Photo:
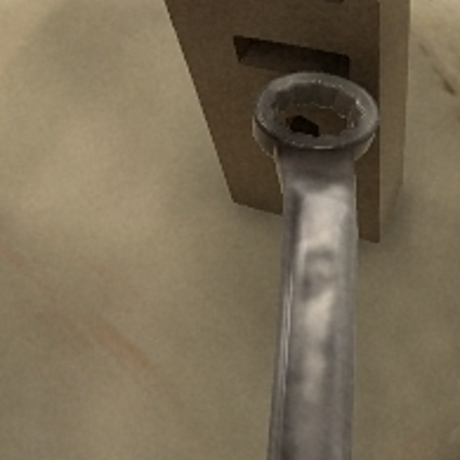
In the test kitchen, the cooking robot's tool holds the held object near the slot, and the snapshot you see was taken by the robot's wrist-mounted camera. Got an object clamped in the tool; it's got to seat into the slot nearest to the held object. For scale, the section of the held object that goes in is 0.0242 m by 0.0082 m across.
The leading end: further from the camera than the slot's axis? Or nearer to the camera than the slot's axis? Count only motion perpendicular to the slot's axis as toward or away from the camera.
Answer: nearer
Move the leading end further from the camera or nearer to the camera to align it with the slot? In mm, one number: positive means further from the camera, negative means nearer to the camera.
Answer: +2.9
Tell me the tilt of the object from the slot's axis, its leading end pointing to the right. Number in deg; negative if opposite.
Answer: -19
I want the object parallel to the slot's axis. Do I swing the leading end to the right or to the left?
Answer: right
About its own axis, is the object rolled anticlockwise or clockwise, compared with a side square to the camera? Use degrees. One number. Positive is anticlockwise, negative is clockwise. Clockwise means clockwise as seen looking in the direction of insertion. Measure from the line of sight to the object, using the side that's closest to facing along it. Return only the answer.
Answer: -3
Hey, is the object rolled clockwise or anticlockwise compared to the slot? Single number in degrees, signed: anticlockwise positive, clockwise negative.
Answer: -10
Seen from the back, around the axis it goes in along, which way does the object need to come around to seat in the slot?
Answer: Counterclockwise
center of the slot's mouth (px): (291, 59)
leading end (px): (314, 81)
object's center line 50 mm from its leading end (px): (307, 310)
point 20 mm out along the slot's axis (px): (254, 127)
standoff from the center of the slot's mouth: 5.0 mm
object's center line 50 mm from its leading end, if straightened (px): (213, 285)
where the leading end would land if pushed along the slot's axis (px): (323, 65)
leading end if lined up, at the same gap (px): (282, 75)
